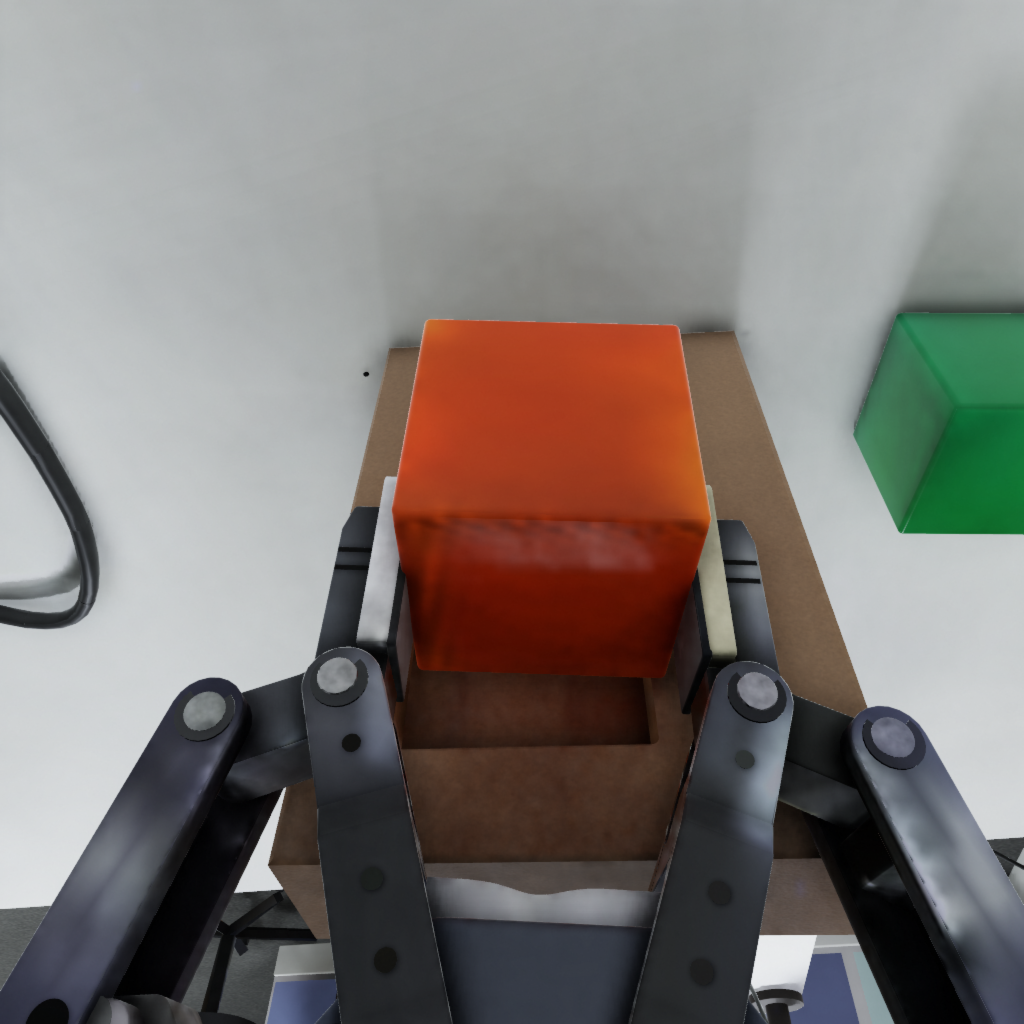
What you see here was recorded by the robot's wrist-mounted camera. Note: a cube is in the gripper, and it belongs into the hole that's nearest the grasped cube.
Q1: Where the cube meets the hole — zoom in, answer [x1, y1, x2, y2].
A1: [250, 370, 860, 980]
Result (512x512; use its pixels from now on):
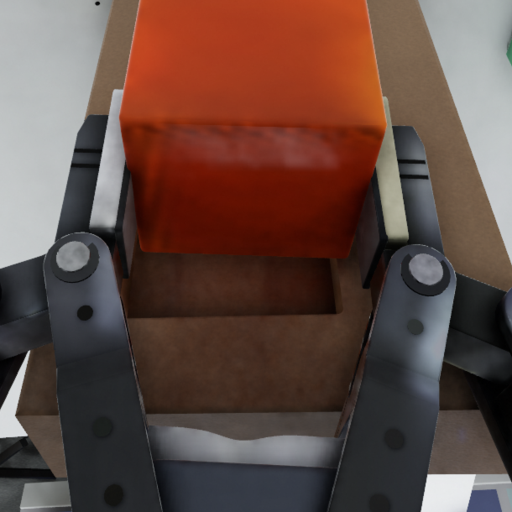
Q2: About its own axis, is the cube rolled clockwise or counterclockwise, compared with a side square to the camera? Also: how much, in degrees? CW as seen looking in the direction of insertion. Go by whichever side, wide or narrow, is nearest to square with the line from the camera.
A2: Counterclockwise, 2 deg
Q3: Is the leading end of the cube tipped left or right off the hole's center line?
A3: Left
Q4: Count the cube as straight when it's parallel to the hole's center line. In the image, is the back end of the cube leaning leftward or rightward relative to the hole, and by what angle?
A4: Rightward, 4°
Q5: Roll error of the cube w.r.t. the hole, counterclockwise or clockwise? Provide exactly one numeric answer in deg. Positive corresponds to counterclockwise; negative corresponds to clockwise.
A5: -1
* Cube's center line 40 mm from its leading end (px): (251, 61)
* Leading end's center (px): (245, 172)
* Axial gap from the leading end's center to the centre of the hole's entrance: 6.8 mm
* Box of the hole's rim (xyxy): [112, 144, 343, 318]
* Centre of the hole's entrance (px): (227, 222)
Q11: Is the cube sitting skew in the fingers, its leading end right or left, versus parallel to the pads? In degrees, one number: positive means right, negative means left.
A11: 0
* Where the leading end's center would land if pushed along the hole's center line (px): (246, 189)
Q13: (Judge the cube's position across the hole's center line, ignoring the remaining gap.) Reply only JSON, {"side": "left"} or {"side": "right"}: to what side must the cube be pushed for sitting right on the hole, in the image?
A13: {"side": "left"}
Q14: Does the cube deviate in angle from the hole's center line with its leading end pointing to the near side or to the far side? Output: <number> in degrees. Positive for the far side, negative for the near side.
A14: 6
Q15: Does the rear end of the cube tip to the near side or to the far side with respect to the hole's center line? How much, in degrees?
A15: Near side, 6 deg
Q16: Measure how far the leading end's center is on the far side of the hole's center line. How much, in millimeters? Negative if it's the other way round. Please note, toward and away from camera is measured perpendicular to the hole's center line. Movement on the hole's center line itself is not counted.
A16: 10.7
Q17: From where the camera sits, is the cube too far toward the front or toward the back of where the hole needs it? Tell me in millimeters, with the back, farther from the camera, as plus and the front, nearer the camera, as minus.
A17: +10.7 mm
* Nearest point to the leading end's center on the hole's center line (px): (226, 205)
